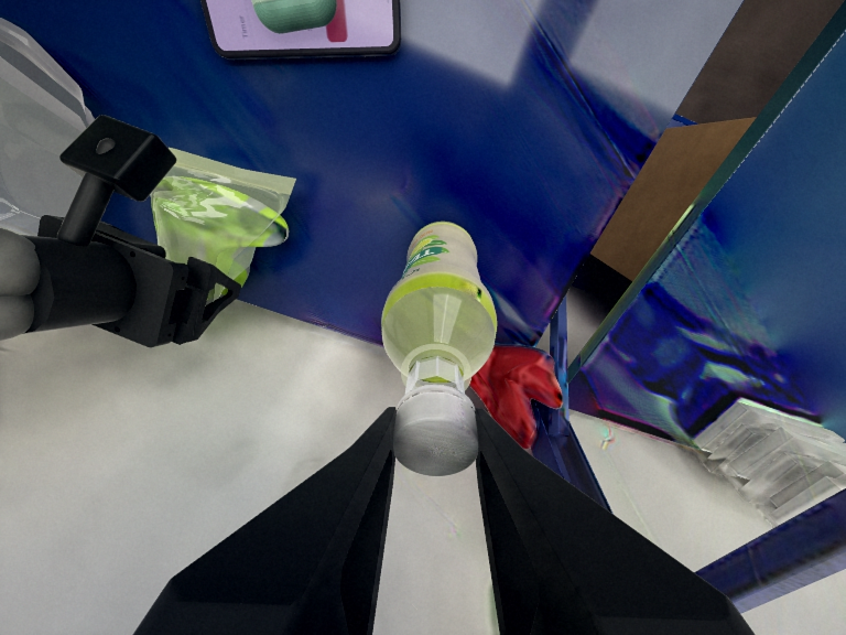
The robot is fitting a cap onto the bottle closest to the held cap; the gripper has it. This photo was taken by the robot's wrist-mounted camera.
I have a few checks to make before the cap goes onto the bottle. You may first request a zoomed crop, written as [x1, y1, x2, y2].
[360, 330, 510, 480]
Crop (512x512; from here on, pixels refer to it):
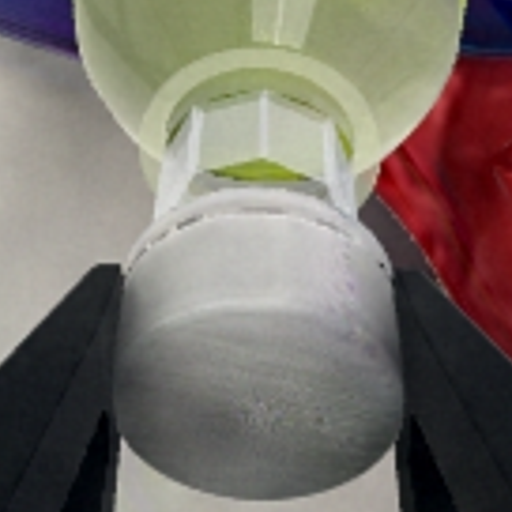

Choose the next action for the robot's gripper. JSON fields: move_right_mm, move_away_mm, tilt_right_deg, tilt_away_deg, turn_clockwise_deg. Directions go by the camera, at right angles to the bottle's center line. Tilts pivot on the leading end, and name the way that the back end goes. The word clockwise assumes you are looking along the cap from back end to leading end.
{"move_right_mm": -0.3, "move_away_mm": -1.8, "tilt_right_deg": -1, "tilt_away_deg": 0, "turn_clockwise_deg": 0}

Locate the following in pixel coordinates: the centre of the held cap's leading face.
(258,291)

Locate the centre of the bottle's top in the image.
(256,229)

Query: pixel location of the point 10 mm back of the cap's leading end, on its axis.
(257,364)

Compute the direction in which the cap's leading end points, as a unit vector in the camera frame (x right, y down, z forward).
[0.05, -0.48, 0.88]

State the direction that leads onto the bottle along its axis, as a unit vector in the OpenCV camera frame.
[0.05, -0.47, 0.88]

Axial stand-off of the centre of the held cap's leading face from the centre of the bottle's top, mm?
8 mm

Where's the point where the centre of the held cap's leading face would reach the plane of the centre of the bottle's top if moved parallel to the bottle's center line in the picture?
(259,241)
